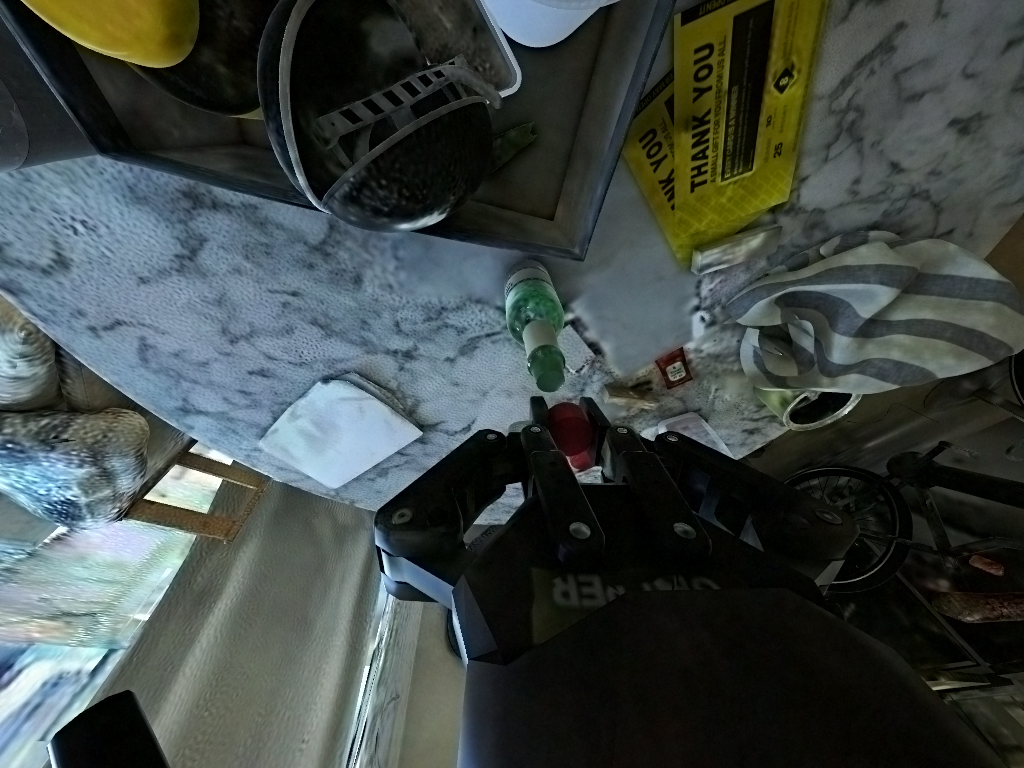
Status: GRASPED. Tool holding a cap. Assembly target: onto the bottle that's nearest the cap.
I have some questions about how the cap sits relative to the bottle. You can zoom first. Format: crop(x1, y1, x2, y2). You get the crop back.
crop(480, 330, 620, 470)
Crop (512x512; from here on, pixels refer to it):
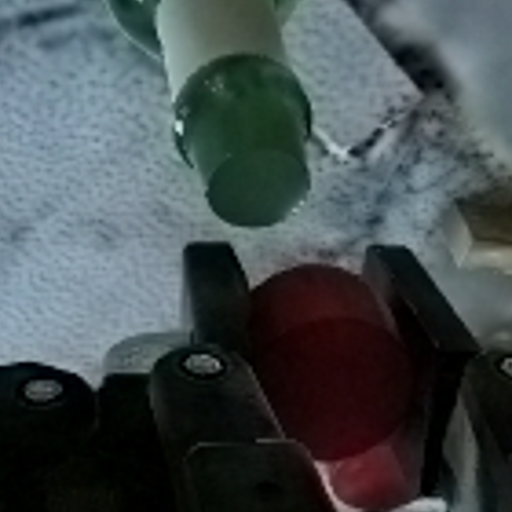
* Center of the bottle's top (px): (258, 189)
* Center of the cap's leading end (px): (309, 333)
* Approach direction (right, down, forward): [-0.05, -0.62, 0.78]
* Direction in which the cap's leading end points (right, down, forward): [0.00, -0.43, 0.90]
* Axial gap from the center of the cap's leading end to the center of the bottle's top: 34.4 mm
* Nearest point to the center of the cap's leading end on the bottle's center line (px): (292, 335)
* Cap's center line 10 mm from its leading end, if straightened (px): (322, 385)
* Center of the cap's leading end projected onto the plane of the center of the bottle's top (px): (272, 187)

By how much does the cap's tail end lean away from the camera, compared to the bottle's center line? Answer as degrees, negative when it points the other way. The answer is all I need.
-13

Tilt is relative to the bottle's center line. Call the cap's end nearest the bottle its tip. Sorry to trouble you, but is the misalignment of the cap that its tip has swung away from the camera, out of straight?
Yes
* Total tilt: 13 degrees
